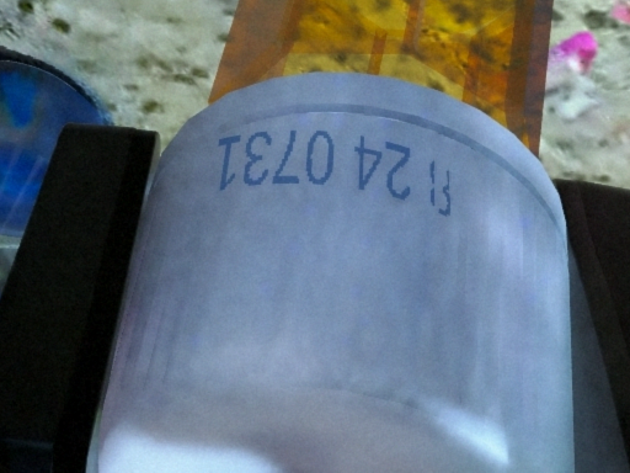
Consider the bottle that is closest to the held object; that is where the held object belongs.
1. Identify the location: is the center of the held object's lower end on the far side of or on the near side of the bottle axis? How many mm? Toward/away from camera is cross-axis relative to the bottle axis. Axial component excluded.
far side, 0.1 mm
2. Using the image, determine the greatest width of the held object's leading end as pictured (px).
418 px
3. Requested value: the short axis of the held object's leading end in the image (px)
286 px
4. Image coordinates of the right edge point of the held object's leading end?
(563, 264)
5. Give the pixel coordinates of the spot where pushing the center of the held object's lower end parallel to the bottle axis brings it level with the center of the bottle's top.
(371, 148)
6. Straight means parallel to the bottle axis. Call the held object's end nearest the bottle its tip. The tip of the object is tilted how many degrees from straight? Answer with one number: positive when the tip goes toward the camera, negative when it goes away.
-9°
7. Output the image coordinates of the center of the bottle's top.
(371, 147)
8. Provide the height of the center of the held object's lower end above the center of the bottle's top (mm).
7.4 mm
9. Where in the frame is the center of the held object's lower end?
(355, 228)
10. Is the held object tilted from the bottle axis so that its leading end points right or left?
left
